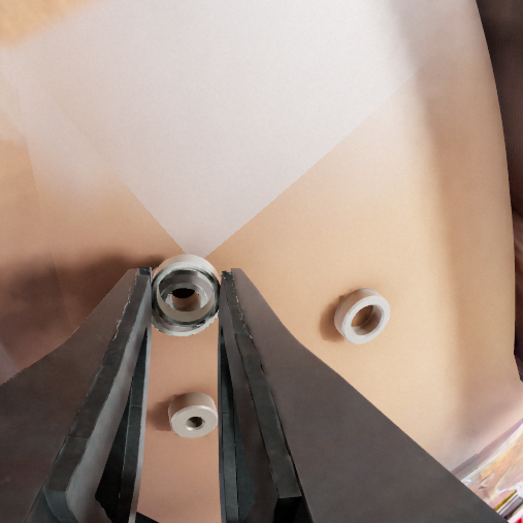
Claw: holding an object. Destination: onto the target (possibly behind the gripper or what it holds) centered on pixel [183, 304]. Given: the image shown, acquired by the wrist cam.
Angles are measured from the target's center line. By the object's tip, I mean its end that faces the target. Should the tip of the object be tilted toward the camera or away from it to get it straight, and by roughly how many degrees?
Toward the camera, 7.9°
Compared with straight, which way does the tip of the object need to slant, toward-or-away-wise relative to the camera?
Toward the camera
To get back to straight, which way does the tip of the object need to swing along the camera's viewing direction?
Toward the camera
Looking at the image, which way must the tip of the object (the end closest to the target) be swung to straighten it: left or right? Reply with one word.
left
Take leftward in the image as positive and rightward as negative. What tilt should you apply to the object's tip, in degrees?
7.9°
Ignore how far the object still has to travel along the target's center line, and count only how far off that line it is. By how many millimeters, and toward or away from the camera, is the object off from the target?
7.4 mm toward the camera.
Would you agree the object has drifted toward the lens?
Yes
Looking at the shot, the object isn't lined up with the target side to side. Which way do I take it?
Left
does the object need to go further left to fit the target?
yes
